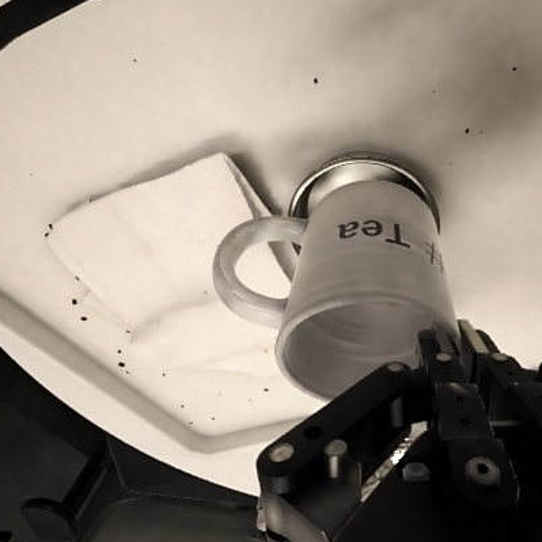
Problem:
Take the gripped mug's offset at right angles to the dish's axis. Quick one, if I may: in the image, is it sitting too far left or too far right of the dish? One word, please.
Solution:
right
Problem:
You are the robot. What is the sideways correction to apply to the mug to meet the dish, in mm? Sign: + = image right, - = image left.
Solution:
-5.4 mm
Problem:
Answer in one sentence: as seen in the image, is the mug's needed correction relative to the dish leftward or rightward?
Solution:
Its needed correction is leftward.
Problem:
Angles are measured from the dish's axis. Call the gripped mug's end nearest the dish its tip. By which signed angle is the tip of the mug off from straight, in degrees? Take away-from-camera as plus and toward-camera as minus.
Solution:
-4°
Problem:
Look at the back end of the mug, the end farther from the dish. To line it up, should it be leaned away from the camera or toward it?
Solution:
Toward it
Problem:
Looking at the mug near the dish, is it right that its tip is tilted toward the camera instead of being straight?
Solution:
Yes
